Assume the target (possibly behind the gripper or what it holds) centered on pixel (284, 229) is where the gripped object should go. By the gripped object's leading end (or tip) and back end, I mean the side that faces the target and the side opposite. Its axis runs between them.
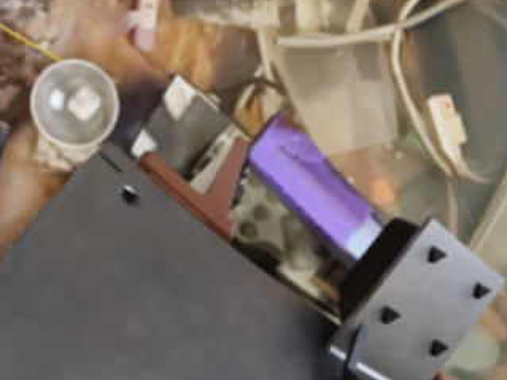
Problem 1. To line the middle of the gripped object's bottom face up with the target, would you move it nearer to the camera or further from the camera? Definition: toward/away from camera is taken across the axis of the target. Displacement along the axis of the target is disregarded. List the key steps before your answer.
Leading end at [313, 199], target at [284, 229]
Gap along the axis ≈ 24.2 mm
Pushed straight on, it lands at [287, 204]
Its miss has a component of 8.3 px further from the camera
Scale that way ≈ 2.15 px/mm
Offset = 8.3 / 2.15 = 3.9 mm
Answer: nearer

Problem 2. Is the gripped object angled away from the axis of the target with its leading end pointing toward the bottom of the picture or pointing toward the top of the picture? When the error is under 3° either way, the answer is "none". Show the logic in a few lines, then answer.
Leading end at [313, 199]
10 mm back along its center line: [328, 195]
If it were straight, that would be at [325, 196]
The difference has a component of 0.2 px toward the top of the picture
At about 2.68 px/mm, that's 0.2 / 2.68 = 0.1 mm
Its back end leans asin(0.1 / 10) = 1° that way, so its leading end points toward the bottom of the picture
Answer: none

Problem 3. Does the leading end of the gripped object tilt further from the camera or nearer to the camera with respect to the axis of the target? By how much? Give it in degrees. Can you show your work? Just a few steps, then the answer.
If it were straight, the gripped object would be seen about 28° from end-on
It's seen about 33° from end-on
Its back end leans 33 - 28 = 5° further from the camera, so its leading end points nearer to the camera
Answer: nearer, 5°

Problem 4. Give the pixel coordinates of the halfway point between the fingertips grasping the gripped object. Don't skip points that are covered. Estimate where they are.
[297, 231]

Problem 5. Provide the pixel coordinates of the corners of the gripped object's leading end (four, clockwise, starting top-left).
[271, 116], [382, 233], [355, 275], [234, 156]

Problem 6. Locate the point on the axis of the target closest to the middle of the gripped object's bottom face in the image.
[309, 226]
